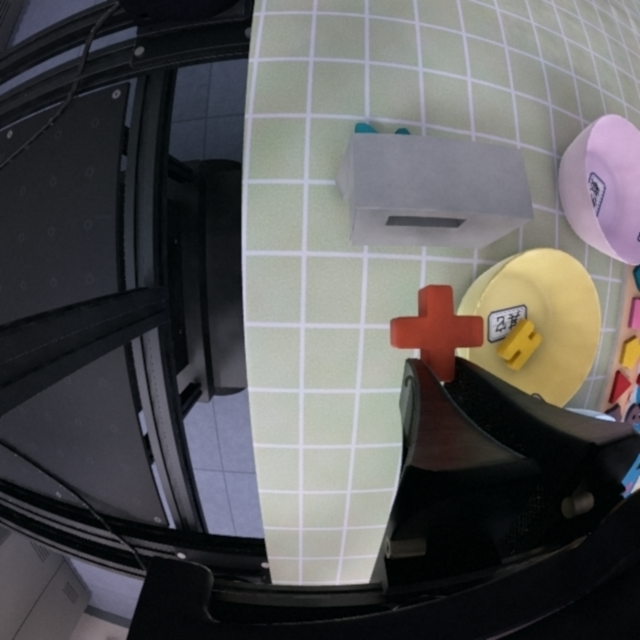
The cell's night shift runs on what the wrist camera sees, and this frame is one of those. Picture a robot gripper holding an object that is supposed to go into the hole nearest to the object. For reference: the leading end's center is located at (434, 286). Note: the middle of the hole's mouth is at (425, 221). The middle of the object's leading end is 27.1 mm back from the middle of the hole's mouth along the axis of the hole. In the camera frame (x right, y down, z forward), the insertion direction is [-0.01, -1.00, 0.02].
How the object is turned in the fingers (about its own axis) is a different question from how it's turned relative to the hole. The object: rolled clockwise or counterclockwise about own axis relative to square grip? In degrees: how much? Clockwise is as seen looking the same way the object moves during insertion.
counterclockwise, 2°
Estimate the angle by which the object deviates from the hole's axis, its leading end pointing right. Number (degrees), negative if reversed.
-1
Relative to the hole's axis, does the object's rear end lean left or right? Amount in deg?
right, 1°
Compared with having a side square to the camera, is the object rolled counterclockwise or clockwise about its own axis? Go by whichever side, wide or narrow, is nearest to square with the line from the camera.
clockwise
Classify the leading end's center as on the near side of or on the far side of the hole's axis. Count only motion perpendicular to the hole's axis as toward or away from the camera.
near side
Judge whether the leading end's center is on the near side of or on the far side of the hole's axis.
near side
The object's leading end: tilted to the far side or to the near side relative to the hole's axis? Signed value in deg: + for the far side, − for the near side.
1
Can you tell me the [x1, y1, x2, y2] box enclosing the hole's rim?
[384, 215, 467, 228]
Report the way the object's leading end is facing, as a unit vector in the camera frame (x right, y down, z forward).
[-0.02, -1.00, 0.04]
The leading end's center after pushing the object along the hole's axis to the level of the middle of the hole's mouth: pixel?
(430, 213)
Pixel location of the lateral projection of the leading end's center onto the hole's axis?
(429, 289)
